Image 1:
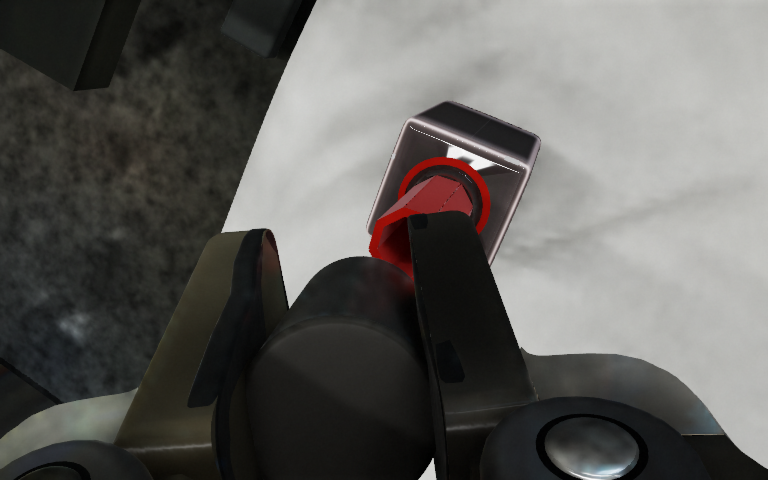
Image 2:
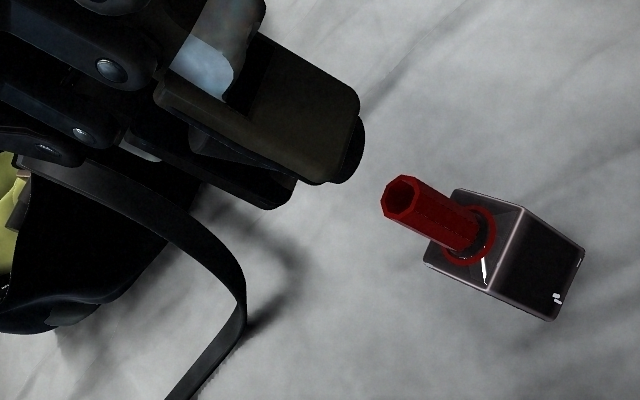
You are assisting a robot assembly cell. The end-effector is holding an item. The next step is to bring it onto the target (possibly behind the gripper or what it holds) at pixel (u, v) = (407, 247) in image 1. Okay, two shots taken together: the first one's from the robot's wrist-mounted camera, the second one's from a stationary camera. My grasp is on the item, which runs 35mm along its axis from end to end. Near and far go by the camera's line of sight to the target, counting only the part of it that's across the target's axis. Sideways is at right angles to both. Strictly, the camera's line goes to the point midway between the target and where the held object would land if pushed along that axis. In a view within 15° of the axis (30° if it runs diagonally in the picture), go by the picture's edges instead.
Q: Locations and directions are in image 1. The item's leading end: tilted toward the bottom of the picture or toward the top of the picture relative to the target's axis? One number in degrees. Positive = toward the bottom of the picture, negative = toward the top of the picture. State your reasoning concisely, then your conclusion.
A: Leading end at (361, 321)
30 mm back along its center line: (343, 398)
If it were straight, that would be at (274, 442)
The difference has a component of 46.5 px toward the top of the picture
At about 10.15 px/mm, that's 46.5 / 10.15 = 4.6 mm
Its rear end leans asin(4.6 / 30) = 9° that way, so its leading end points toward the bottom of the picture
So: 9

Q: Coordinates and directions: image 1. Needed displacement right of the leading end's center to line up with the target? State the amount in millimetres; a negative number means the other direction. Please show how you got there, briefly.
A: Leading end at (361, 321), target at (407, 247)
Gap along the axis ≈ 22.8 mm
Pushed straight on, it lands at (399, 268)
Its miss has a component of 7.6 px left
Scale that way ≈ 6.3 px/mm
Offset = 7.6 / 6.3 = 1.2 mm
So: 1.2

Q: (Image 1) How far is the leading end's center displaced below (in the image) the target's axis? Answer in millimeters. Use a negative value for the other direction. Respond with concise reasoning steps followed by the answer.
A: Leading end at (361, 321), target at (407, 247)
Gap along the axis ≈ 22.8 mm
Pushed straight on, it lands at (399, 268)
Its miss has a component of 21.2 px toward the bottom of the picture
Scale that way ≈ 6.15 px/mm
Offset = 21.2 / 6.15 = 3.4 mm
So: 3.4

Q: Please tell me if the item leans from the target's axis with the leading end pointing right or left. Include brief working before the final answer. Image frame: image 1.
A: Leading end at (361, 321)
30 mm back along its center line: (343, 398)
If it were straight, that would be at (274, 442)
The difference has a component of 66.9 px right
At about 10.8 px/mm, that's 66.9 / 10.8 = 6.2 mm
Its rear end leans asin(6.2 / 30) = 12° that way, so its leading end points left
So: left
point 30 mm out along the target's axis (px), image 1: (355, 316)
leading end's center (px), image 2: (344, 148)
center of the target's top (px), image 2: (399, 196)
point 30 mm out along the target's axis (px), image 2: (316, 150)
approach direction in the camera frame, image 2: [0.71, 0.34, 0.62]
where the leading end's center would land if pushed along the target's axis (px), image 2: (405, 183)
